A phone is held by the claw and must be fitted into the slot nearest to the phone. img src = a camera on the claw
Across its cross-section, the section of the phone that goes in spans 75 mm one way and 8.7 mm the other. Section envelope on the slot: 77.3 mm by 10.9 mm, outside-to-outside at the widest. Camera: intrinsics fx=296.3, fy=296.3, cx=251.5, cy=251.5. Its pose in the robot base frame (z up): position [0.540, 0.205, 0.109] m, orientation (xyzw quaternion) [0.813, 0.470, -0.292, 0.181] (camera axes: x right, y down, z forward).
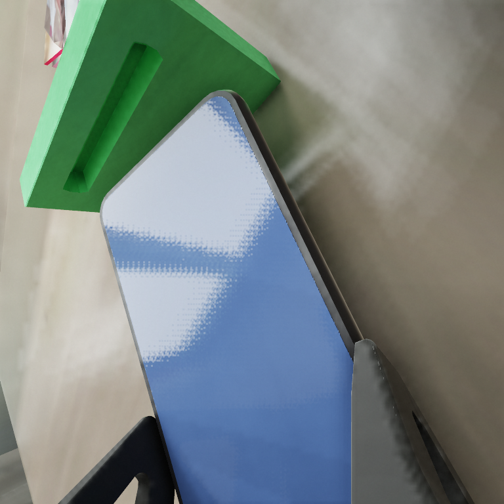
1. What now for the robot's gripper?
Tilt the phone's back end 2° nearer to the camera, pivoting on its leading end. Roll it 10° anticlockwise, as seen from its back end. Shift the phone 0.0163 m to the left and 0.0062 m further from the camera. Then guide it straight in.
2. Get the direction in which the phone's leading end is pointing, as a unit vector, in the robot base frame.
[-1.00, 0.04, 0.02]
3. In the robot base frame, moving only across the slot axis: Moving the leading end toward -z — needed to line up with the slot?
No
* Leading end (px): [158, 151]
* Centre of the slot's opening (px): [105, 133]
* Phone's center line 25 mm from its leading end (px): [179, 208]
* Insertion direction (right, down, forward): [-0.39, -0.87, 0.30]
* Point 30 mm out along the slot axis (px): [125, 194]
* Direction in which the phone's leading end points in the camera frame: [-0.38, -0.89, 0.27]
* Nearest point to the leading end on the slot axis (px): [118, 172]
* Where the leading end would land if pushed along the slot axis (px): [143, 112]
